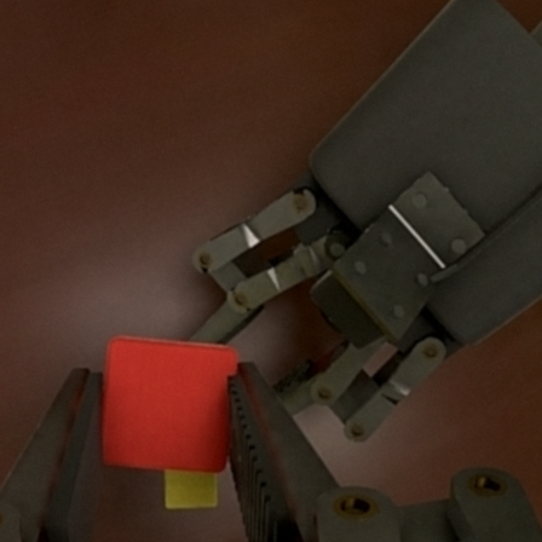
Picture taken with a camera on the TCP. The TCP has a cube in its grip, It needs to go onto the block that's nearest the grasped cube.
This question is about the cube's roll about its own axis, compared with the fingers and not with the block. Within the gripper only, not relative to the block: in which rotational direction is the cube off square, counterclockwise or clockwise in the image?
Clockwise
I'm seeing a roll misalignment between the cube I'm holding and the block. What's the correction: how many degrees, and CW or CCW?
7° CCW
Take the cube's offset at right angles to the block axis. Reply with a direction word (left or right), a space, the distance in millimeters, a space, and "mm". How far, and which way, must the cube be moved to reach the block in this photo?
right 5.8 mm
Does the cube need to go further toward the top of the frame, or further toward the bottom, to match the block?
Further toward the bottom
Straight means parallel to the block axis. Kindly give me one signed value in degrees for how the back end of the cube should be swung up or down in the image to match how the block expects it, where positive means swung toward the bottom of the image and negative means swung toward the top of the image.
-3°
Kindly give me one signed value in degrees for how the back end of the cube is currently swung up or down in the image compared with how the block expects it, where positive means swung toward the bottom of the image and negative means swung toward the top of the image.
+3°
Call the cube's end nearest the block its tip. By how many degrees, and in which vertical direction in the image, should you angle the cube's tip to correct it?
3° down
